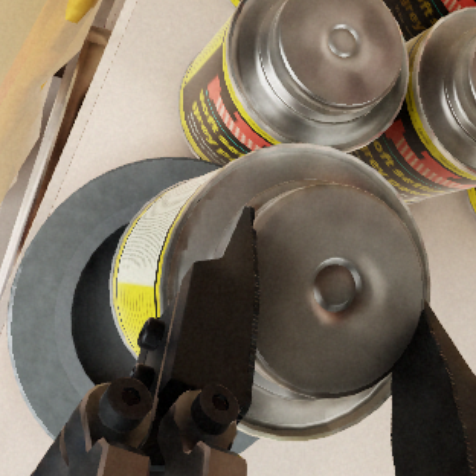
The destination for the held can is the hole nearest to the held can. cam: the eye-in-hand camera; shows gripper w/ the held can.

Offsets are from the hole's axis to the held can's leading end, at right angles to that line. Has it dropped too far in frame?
No
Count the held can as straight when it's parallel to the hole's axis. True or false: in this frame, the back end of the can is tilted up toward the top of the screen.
False
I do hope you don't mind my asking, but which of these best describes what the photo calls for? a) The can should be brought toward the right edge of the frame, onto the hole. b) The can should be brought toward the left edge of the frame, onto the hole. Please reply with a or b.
b
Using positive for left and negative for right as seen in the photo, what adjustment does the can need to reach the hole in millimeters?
+7.3 mm
